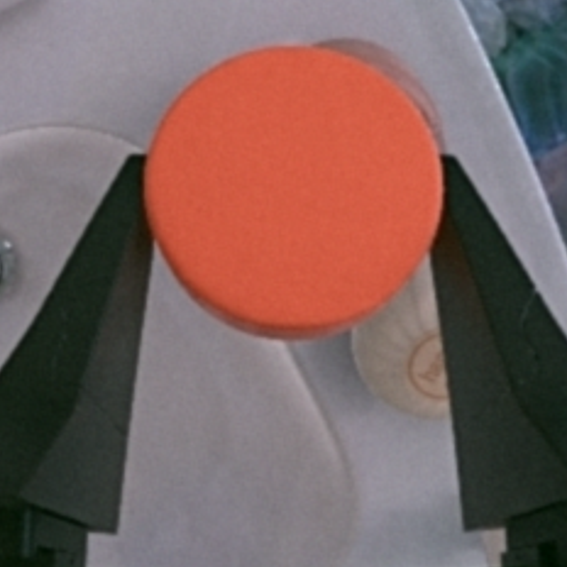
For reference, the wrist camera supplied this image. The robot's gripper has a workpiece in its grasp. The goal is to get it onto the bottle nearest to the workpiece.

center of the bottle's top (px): [349, 171]
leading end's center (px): [291, 204]
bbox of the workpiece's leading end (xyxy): [156, 82, 425, 340]
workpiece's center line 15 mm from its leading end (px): [294, 180]
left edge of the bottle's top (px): [249, 166]
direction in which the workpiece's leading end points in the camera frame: [0.00, 0.27, 0.96]
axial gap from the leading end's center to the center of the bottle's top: 28.0 mm
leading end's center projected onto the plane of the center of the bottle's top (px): [298, 163]
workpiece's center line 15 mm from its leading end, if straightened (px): [287, 232]
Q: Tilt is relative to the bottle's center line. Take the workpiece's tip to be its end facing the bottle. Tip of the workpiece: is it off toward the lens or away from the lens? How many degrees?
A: Away from the lens, 38°
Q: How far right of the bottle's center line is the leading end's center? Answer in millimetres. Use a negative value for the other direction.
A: -12.4
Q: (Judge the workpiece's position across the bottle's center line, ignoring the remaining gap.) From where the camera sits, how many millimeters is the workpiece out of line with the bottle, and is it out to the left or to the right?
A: 12.4 mm, to the left
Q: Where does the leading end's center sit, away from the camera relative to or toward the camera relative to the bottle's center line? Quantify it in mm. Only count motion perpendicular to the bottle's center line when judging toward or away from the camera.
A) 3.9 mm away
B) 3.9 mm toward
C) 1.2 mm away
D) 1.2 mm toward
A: D
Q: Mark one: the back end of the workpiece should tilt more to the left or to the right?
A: left
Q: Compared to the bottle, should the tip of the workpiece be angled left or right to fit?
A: Right.
